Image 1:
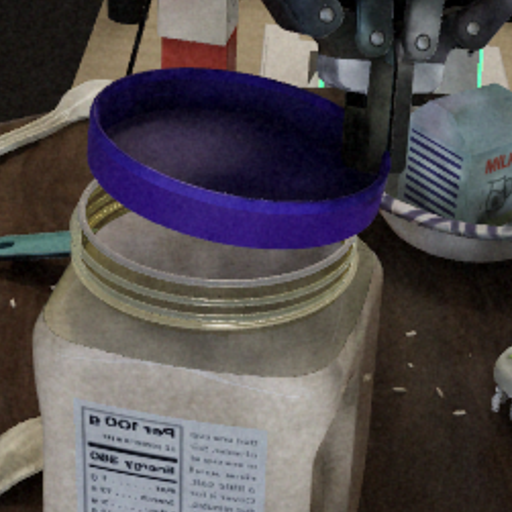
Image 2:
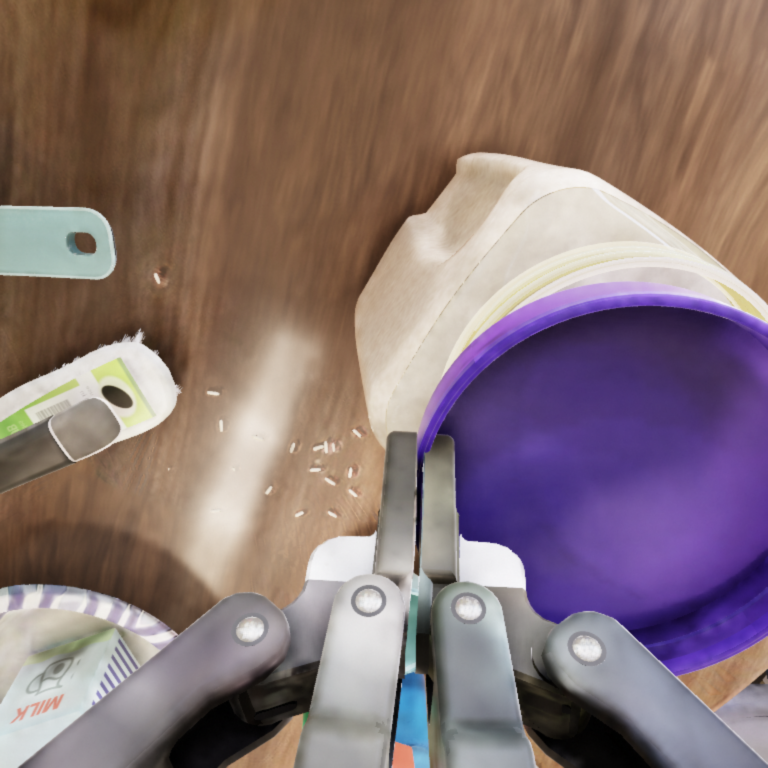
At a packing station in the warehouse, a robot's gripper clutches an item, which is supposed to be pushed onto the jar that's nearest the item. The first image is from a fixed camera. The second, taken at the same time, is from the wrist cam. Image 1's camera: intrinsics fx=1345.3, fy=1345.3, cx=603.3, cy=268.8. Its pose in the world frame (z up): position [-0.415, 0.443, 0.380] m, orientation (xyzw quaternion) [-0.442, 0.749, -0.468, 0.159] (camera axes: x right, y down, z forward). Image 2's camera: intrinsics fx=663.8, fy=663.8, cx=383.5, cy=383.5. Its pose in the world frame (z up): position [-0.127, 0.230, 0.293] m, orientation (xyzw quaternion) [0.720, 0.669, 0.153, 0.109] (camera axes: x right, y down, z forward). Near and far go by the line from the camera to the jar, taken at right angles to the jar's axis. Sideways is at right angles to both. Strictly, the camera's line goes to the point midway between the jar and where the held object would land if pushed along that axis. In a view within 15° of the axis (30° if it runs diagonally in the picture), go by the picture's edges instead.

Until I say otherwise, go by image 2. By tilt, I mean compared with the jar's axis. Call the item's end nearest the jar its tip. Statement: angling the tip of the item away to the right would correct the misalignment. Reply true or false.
false

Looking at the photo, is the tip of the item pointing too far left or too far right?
It's pointing too far right.

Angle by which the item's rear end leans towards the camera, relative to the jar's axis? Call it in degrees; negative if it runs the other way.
+5.4
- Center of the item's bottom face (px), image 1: (237, 177)
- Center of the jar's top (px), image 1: (222, 207)
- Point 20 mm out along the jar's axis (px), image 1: (224, 153)
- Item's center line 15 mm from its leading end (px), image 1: (245, 136)
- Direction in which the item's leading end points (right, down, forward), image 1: [-0.28, 0.84, 0.46]
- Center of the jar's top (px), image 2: (625, 437)
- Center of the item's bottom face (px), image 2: (608, 473)
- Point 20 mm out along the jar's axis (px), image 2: (664, 477)
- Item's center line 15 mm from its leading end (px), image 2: (627, 506)
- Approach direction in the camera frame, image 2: [-0.07, -0.36, 0.93]
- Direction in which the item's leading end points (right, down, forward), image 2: [0.05, -0.34, 0.94]
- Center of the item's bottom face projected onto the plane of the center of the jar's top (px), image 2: (596, 458)
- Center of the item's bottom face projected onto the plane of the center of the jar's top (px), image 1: (237, 197)

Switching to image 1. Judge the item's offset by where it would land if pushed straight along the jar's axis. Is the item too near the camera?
No

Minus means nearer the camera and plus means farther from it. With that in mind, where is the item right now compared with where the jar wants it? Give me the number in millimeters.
+7.4 mm

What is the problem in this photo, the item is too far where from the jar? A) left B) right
B

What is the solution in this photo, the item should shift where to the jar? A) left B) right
A
